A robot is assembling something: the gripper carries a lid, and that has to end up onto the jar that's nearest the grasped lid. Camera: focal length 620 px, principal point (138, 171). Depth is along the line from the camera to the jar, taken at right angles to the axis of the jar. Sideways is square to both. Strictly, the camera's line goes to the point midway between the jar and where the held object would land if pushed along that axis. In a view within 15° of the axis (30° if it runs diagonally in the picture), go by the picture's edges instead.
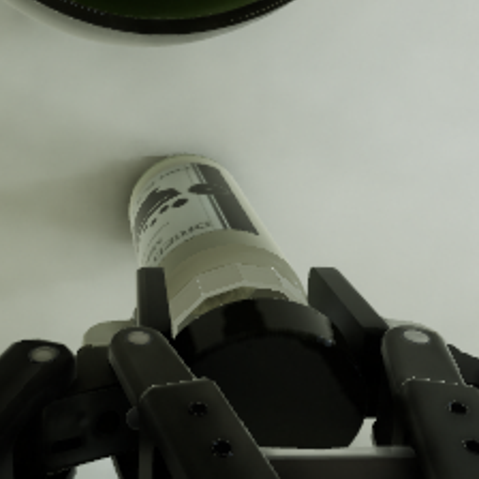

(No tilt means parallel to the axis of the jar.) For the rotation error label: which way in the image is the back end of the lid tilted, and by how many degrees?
Left, 5°
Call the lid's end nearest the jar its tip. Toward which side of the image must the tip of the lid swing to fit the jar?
Left
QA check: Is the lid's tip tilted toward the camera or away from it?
The tip is tilted 2° toward the camera.
